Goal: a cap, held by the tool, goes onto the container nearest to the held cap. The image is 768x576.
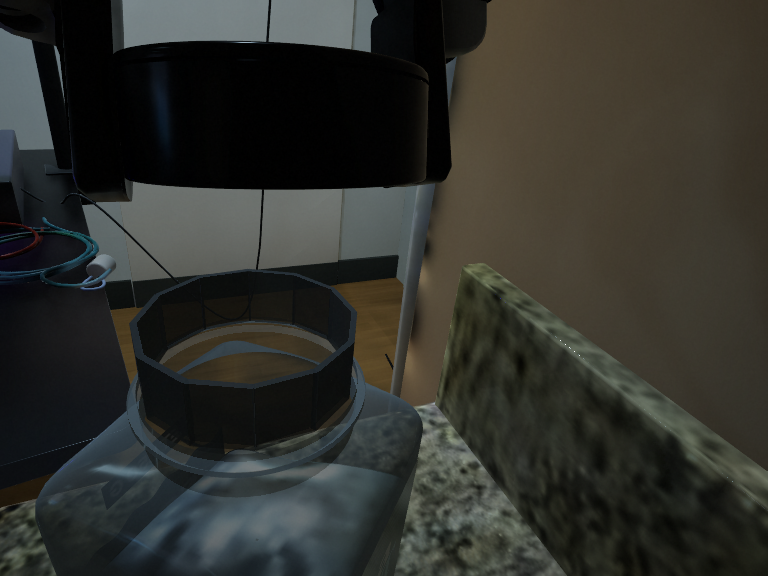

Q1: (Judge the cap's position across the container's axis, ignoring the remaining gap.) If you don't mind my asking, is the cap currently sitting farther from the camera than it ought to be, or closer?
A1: closer
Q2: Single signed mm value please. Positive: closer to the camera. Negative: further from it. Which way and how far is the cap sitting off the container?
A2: 1.9
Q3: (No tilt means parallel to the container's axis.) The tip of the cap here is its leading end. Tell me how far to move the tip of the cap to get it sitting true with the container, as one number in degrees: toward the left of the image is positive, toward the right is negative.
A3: 2°
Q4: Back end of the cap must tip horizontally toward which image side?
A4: Right
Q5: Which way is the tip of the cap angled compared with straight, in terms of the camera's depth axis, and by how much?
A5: Toward the camera, 12°
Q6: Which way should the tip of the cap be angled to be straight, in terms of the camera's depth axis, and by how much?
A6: Away from the camera, 12°
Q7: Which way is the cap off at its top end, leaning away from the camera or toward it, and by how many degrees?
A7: Away from the camera, 12°
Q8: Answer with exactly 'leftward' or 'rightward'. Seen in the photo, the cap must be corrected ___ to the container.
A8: leftward
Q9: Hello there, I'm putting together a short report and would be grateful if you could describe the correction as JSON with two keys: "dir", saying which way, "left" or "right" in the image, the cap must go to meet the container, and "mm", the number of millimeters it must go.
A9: {"dir": "left", "mm": 7.1}
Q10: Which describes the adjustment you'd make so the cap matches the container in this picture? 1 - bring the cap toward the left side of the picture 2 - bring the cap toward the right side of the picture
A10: 1
